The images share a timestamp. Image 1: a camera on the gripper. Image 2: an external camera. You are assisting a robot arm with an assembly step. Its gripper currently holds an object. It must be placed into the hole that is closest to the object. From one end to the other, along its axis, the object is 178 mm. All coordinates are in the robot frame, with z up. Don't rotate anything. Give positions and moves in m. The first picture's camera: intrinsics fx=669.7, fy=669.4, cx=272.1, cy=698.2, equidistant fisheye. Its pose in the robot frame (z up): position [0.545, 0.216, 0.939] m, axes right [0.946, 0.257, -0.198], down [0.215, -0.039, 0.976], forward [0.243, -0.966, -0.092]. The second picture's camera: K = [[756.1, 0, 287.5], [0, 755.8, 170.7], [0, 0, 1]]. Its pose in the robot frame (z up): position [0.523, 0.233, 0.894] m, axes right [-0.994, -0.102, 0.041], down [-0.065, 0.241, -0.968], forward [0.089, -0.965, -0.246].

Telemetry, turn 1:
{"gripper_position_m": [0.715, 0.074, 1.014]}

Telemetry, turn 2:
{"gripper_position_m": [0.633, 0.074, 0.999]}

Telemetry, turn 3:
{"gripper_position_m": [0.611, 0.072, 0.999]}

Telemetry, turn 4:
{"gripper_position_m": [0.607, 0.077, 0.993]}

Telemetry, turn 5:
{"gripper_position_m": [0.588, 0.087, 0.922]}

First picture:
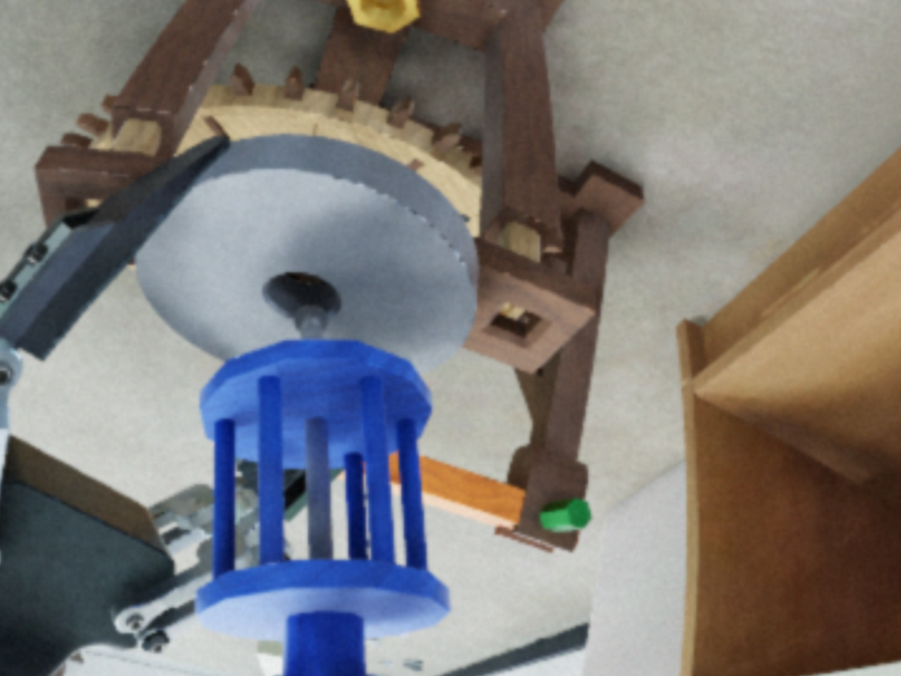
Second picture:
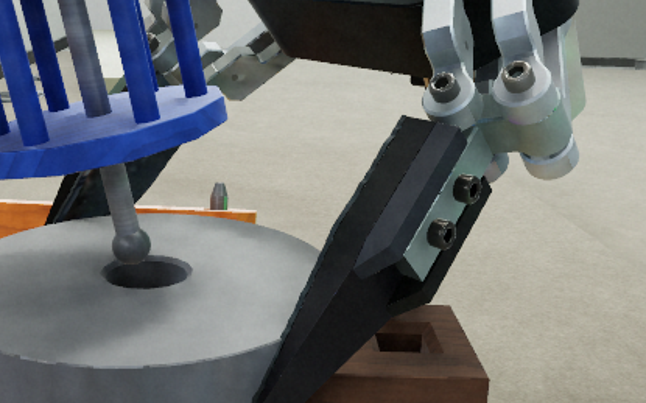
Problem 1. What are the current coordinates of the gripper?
[0.588, 0.087, 0.922]
